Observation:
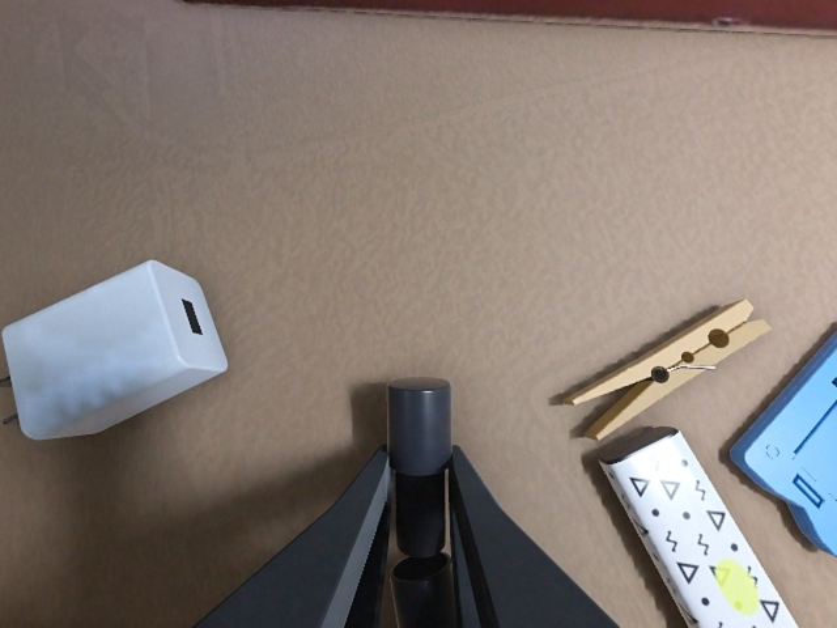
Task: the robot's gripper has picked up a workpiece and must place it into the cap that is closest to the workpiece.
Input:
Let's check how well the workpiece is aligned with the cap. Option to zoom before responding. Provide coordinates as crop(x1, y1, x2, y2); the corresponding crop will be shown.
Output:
crop(280, 320, 580, 620)
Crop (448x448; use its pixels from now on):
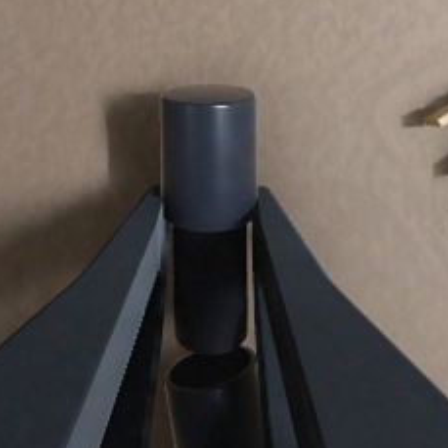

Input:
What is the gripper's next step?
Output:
Swing the workpiece's rear end 9° left and 15° farther from the camera, pivoting on its leading end. Shift the workpiece 1 mm left and 3 mm farther from the camera. Then guide it straight in.
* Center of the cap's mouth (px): [210, 365]
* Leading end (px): [210, 329]
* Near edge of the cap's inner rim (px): [213, 385]
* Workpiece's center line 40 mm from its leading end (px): [208, 112]
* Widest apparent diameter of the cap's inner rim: 84 px
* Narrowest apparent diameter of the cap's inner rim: 37 px
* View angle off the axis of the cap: 68°
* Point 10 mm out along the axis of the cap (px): [199, 307]
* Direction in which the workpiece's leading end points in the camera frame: [0.01, 1.00, 0.02]
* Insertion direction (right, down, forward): [0.20, 0.95, -0.23]
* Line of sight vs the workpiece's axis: 56°
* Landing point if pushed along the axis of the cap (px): [218, 371]
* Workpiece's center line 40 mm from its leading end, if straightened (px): [170, 110]
